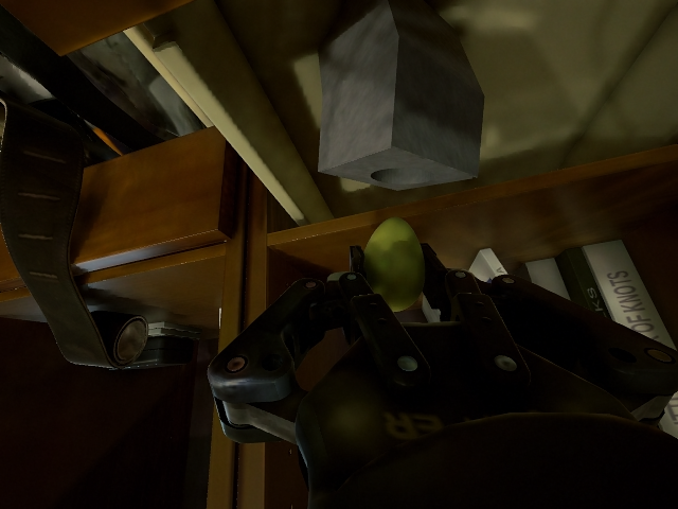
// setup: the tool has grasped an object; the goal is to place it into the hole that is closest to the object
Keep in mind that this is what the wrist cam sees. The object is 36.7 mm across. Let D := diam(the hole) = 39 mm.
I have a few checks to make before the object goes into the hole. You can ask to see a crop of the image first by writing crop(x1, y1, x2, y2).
crop(270, 130, 490, 350)
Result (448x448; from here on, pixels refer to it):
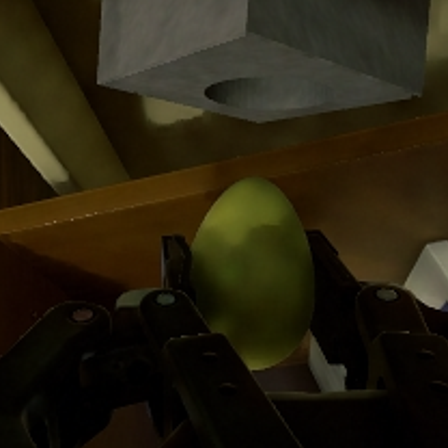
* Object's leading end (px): [255, 177]
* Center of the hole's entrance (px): [268, 94]
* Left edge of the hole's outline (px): [203, 93]
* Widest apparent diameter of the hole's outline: 132 px
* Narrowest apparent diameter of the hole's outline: 33 px
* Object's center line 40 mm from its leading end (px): [245, 319]
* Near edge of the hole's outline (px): [270, 76]
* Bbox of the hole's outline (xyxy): [204, 76, 336, 109]
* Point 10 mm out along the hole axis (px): [265, 128]
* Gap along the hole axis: 26 mm
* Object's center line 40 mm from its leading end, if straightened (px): [244, 319]
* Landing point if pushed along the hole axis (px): [262, 81]

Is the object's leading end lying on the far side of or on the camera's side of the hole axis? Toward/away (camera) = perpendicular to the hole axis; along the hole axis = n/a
Camera's side

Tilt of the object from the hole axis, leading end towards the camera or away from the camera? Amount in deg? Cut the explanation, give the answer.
0.0 deg
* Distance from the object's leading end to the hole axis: 15 mm
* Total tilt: 0.5 deg
